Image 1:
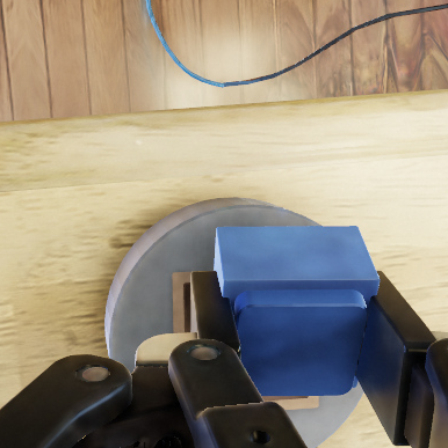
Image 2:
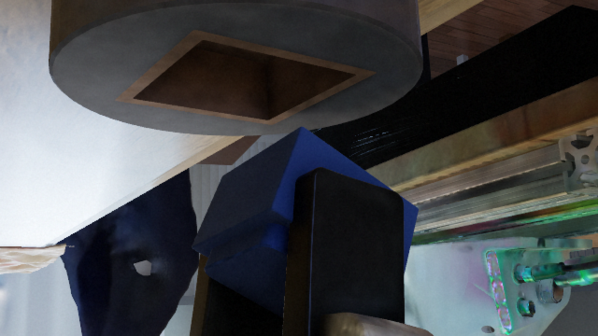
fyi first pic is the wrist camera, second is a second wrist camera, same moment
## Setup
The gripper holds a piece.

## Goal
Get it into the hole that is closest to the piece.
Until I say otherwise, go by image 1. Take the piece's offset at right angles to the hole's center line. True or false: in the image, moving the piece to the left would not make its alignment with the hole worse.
True

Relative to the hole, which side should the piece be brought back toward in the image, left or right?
Left

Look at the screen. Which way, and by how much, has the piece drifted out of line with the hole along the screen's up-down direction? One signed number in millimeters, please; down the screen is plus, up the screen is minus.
-20 mm

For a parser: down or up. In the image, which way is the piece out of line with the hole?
up

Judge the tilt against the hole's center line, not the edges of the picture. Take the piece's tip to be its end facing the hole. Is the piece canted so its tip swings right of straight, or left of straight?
Right

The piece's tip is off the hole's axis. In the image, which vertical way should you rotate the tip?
Down

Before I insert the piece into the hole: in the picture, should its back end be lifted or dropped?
Lifted
